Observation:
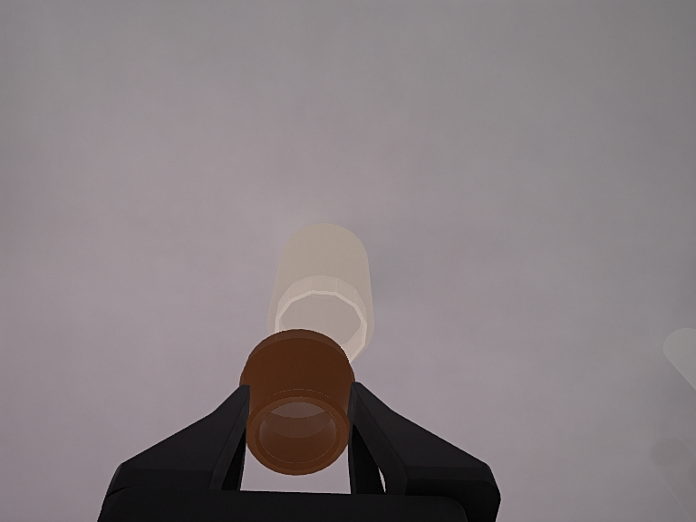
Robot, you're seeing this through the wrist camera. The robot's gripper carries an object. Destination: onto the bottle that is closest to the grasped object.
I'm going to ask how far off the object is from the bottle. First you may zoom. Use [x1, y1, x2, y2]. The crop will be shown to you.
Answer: [140, 220, 400, 480]
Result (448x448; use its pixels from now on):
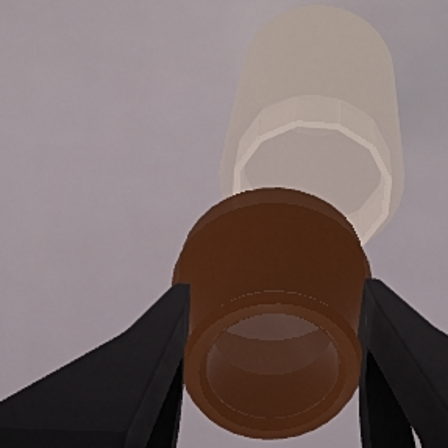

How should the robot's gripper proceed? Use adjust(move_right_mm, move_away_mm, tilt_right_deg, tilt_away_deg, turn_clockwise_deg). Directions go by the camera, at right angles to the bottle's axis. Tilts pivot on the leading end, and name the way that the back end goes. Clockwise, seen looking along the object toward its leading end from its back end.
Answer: adjust(6.9, -12.5, -4, 0, 0)

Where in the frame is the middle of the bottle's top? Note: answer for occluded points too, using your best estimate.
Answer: [311, 192]

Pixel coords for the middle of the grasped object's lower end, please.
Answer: [272, 266]

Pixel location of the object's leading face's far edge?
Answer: [266, 340]

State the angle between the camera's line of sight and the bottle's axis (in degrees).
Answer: 29.9 degrees

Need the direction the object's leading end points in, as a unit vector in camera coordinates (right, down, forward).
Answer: [-0.08, -0.41, 0.91]

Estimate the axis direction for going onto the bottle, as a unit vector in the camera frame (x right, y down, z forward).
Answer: [-0.01, -0.40, 0.92]

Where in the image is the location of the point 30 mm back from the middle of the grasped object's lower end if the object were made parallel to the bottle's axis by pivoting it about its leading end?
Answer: [262, 358]

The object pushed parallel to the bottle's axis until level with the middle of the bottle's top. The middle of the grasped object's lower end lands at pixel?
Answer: [275, 239]
